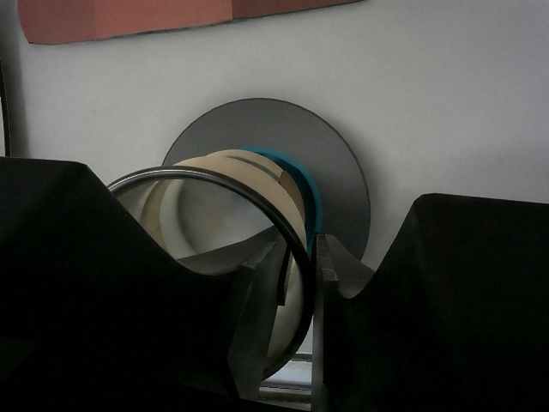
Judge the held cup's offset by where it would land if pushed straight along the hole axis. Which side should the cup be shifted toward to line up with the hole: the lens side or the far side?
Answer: the lens side

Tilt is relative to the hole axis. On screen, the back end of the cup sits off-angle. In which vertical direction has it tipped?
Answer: Down

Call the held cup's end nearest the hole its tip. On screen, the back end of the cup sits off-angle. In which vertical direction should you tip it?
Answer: Up

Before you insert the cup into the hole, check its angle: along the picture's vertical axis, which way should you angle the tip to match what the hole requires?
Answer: Down

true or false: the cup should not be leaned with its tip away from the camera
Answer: true

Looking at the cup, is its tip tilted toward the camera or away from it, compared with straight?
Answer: away

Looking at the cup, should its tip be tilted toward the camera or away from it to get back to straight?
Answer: toward

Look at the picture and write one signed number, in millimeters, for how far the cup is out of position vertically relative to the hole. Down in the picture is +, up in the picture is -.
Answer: -2 mm
